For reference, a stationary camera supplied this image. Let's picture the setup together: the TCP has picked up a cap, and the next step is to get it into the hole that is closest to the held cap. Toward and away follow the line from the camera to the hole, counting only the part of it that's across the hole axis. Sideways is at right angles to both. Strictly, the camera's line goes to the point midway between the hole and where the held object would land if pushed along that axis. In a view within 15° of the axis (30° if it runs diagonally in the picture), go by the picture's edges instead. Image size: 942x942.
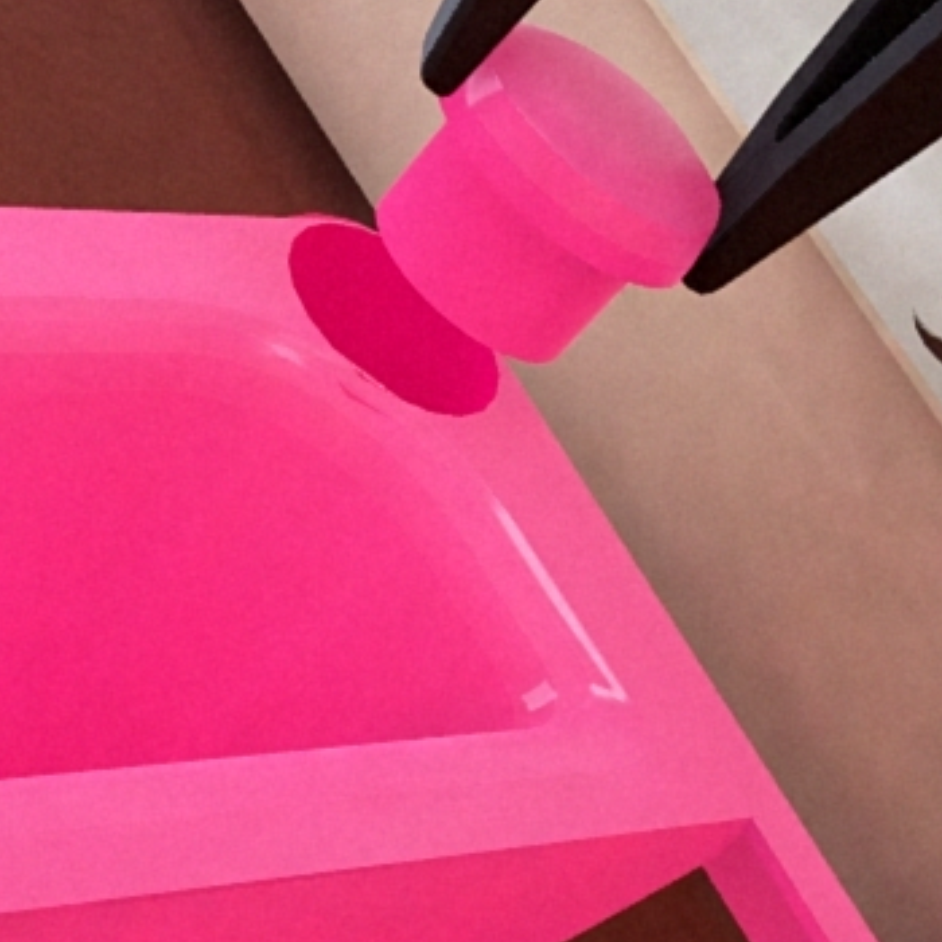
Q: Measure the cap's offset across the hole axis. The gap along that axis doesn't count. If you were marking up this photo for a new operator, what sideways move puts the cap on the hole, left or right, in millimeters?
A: Left, 2.7 mm
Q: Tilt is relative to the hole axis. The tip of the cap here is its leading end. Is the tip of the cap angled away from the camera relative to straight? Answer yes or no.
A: no
